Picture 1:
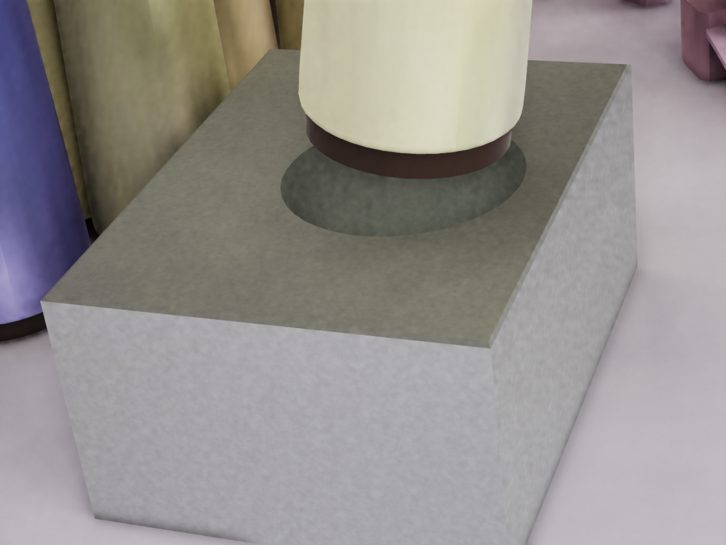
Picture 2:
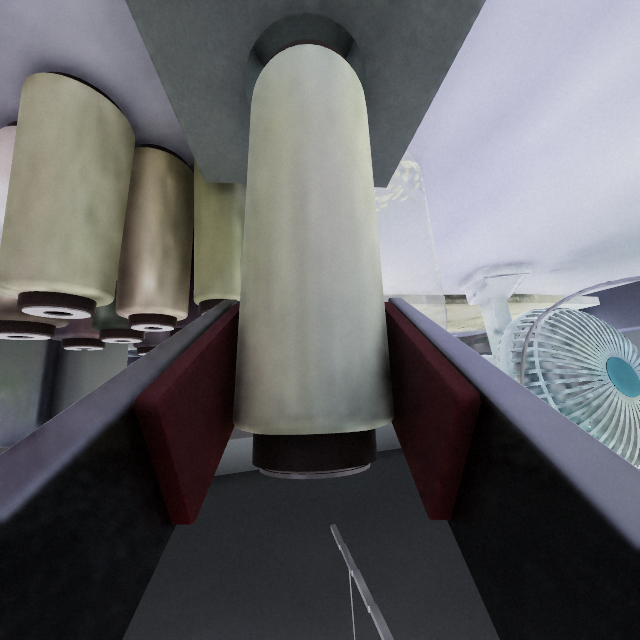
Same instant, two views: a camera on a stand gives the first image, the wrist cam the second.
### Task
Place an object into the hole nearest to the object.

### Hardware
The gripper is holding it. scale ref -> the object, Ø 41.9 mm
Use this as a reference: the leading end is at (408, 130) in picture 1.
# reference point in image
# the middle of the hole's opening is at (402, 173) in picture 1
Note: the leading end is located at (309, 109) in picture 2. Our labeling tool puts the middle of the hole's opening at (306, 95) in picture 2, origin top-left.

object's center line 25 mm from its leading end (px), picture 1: (417, 6)
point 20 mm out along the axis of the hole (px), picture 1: (392, 79)
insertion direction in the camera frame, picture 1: [0.11, 0.85, 0.52]
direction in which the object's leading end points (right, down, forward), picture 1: [-0.05, 0.85, 0.52]
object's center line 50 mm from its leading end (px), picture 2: (312, 211)
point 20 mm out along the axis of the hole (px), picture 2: (309, 137)
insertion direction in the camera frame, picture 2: [-0.07, -0.98, 0.19]
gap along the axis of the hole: 10 mm
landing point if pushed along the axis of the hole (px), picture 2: (307, 89)
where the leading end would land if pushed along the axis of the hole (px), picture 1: (413, 175)

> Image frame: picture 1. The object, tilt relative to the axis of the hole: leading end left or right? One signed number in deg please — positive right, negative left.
-9

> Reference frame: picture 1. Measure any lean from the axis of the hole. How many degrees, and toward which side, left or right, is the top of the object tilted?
9 degrees, right
